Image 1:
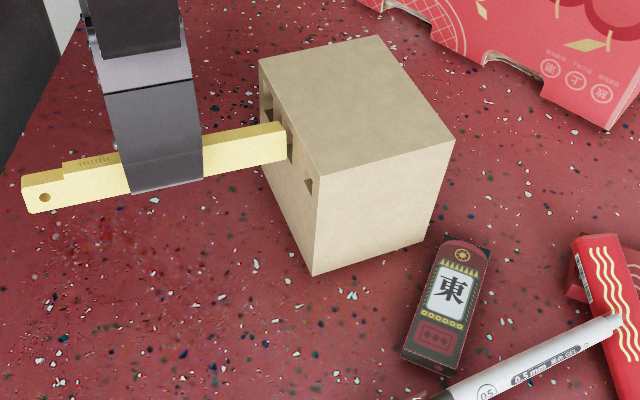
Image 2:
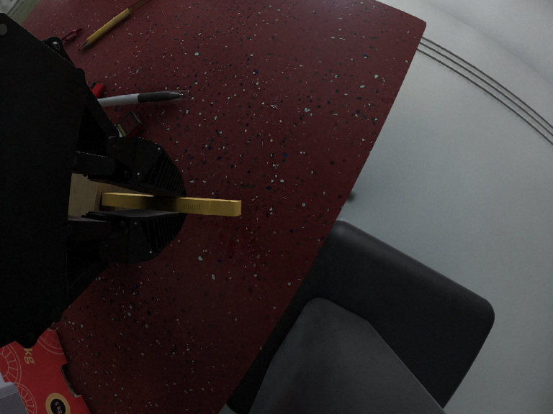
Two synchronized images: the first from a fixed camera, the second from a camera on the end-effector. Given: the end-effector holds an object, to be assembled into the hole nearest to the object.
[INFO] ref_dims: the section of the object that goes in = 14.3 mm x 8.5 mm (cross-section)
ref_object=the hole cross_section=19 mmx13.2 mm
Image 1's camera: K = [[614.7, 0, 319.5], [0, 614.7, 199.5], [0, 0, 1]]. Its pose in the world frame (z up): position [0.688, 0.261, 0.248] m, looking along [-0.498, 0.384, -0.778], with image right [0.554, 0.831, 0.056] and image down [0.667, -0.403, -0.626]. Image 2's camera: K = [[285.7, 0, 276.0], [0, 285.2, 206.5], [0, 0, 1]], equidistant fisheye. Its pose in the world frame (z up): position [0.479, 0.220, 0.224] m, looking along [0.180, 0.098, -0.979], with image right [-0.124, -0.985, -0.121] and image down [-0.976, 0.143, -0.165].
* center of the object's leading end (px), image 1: (283, 139)
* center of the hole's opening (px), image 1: (287, 140)
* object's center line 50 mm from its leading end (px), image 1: (164, 164)
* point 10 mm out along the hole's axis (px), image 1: (265, 146)
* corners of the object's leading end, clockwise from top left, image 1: (279, 120), (285, 130), (287, 159), (280, 149)
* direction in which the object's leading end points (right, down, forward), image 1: [0.93, -0.22, 0.30]
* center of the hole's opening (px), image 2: (108, 203)
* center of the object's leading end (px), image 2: (107, 198)
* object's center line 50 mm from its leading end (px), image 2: (162, 203)
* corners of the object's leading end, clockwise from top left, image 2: (101, 193), (114, 192), (114, 203), (101, 205)
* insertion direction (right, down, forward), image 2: [-0.99, -0.05, 0.13]
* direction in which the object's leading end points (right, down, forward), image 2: [-0.98, -0.07, 0.17]
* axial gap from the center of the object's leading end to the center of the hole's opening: 2.8 mm
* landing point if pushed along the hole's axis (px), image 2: (105, 198)
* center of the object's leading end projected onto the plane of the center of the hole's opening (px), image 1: (289, 138)

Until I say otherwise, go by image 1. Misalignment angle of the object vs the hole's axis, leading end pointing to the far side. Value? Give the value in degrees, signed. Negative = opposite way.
1

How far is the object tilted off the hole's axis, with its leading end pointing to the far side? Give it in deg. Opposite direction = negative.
1

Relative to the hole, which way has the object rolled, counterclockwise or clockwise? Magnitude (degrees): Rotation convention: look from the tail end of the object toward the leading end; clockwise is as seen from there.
counterclockwise, 14 degrees

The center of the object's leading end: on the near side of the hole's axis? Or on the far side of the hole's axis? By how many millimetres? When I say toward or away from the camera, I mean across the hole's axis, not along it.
near side, 4.8 mm

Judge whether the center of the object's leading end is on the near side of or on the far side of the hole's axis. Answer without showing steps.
near side

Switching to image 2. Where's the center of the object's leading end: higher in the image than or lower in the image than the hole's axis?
higher

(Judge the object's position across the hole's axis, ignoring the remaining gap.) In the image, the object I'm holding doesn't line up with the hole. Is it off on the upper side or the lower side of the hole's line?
upper

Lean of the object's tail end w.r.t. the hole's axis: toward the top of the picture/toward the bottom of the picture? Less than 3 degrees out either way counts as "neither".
neither

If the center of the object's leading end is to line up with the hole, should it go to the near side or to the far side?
far side

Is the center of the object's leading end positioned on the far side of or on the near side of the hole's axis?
near side
